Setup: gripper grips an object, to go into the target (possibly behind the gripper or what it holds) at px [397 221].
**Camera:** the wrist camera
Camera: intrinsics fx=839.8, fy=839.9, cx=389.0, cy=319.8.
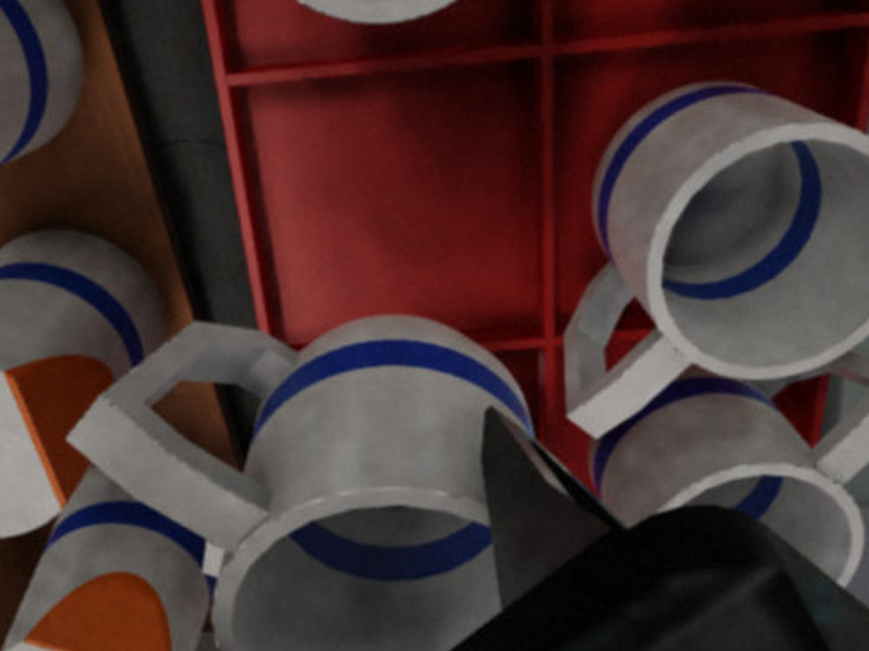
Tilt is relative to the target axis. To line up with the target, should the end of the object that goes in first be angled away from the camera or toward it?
away
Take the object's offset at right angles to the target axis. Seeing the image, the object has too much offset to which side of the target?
The left
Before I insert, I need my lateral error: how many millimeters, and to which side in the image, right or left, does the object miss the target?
3.6 mm, left
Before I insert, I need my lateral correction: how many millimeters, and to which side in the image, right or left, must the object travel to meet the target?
3.6 mm, right
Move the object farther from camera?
No
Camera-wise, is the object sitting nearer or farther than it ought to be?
farther
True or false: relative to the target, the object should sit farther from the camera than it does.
False
